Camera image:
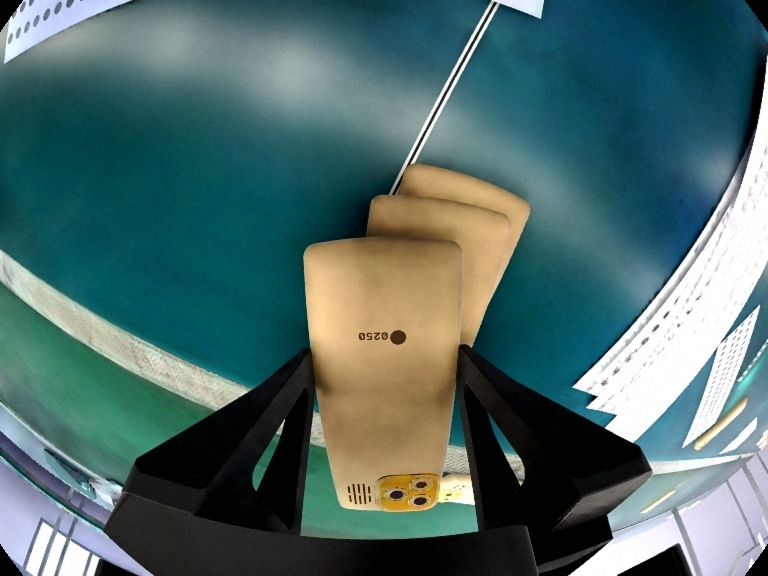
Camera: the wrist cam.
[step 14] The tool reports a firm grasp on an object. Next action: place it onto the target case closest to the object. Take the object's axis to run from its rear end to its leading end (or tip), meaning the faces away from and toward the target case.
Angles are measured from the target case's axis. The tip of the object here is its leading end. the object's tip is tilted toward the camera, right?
no
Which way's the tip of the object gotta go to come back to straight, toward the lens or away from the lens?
Toward
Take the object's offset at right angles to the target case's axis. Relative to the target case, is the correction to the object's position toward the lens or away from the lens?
Toward the lens
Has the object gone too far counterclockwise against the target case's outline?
Yes
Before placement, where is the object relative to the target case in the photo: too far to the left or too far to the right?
It's too far to the left.
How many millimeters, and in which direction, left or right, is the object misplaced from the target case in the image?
14.4 mm, left
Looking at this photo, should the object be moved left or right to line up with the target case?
It should be moved right.
